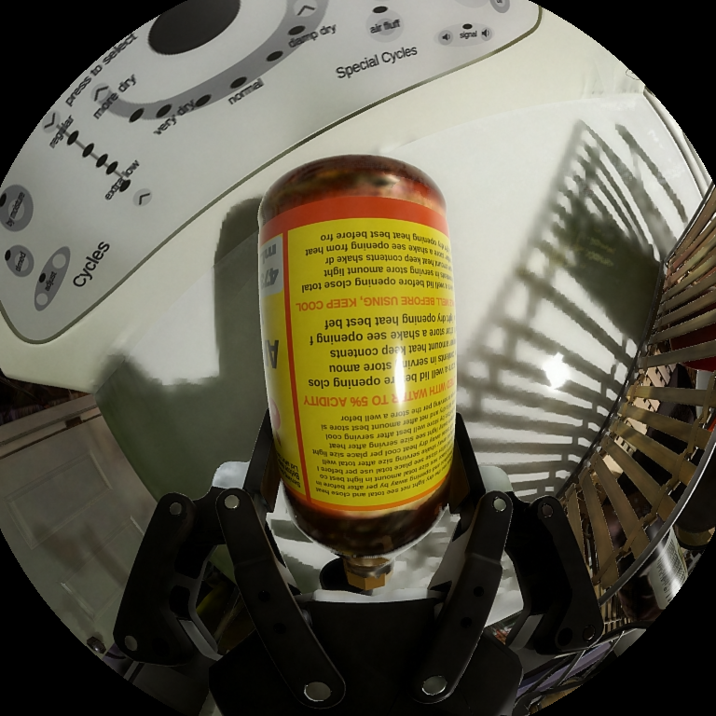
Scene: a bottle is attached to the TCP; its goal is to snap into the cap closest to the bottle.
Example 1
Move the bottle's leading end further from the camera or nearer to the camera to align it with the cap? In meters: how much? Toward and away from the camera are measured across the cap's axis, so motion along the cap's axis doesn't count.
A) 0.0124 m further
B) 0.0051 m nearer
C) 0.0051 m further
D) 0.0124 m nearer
C
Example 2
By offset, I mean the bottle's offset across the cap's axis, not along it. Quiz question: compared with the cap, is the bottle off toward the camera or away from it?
Toward it
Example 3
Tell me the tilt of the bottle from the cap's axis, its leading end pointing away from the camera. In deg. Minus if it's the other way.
-1
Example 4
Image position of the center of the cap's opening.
(346, 574)
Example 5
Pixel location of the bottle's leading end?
(368, 572)
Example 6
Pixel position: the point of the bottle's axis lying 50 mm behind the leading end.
(364, 505)
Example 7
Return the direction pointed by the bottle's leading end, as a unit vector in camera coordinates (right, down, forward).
[0.05, 0.99, 0.13]
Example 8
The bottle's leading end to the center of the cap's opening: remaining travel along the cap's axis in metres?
0.0068 m
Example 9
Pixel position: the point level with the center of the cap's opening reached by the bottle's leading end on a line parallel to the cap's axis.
(369, 579)
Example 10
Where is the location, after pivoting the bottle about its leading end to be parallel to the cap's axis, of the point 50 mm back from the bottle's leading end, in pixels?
(363, 506)
